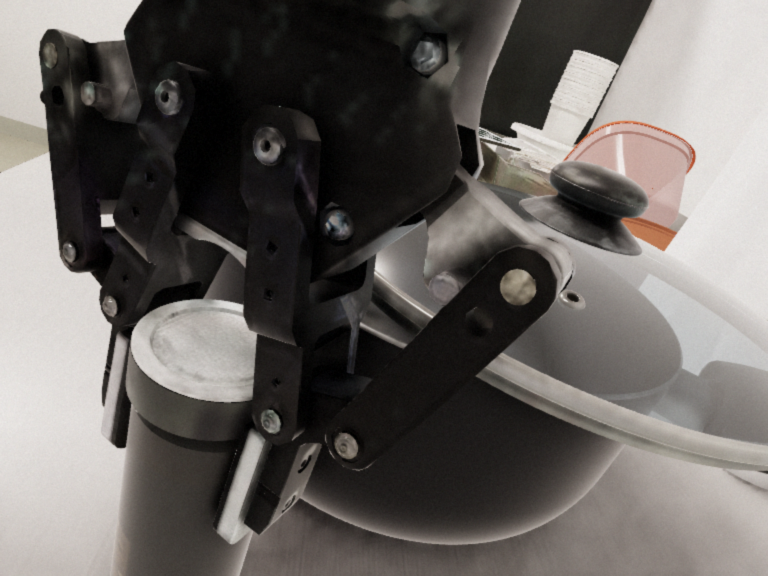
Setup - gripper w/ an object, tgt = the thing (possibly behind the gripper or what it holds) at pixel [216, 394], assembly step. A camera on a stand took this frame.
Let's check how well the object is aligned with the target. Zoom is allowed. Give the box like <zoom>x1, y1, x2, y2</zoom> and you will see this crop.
<zoom>0, 210, 360, 570</zoom>
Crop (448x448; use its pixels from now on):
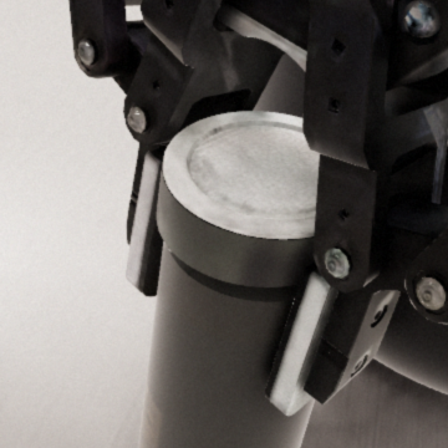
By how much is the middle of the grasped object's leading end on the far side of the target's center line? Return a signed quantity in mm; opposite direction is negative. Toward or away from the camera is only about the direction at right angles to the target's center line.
-1
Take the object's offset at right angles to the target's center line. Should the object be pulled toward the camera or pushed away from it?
pushed
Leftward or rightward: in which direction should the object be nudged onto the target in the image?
Rightward
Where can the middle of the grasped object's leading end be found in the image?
(264, 214)
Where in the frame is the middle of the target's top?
(269, 230)
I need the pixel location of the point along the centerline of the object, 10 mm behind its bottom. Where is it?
(273, 176)
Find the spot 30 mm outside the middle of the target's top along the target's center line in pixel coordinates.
(295, 115)
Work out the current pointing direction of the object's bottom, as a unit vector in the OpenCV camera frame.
[-0.32, 0.84, 0.43]
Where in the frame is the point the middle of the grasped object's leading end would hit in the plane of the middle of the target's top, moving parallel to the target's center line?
(260, 232)
